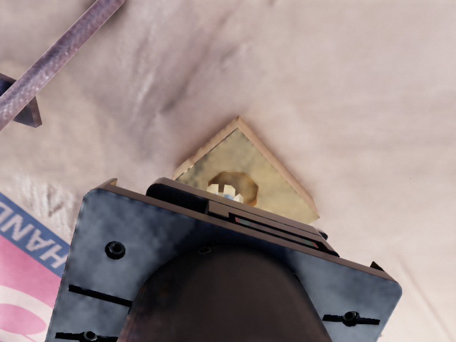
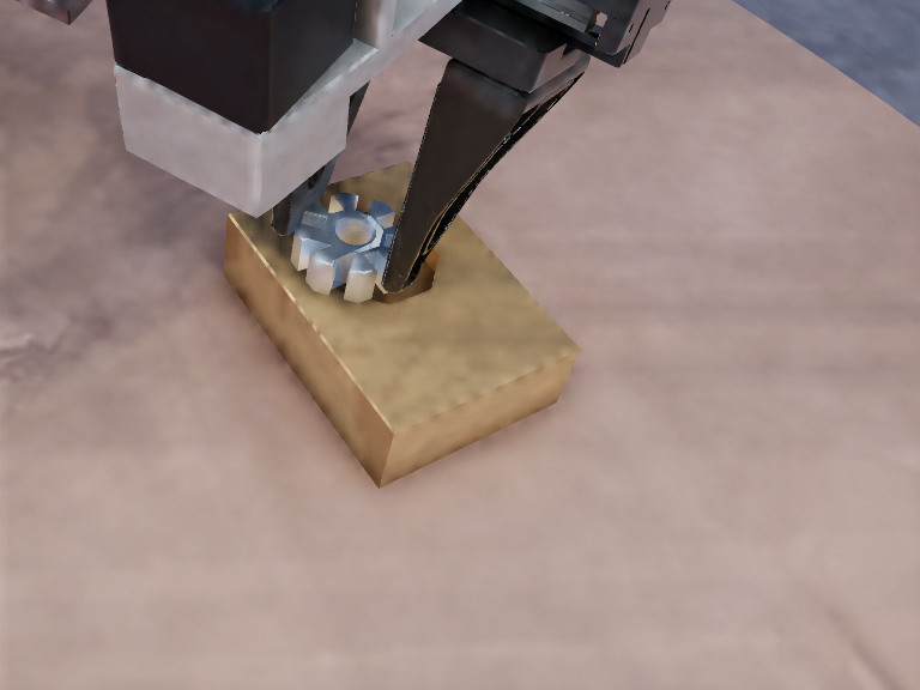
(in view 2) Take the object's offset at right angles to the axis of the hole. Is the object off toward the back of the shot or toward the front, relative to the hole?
Toward the front
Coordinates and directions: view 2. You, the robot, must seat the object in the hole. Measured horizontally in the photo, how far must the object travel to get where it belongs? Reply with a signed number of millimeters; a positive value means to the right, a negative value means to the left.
+8 mm
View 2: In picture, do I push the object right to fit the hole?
Yes
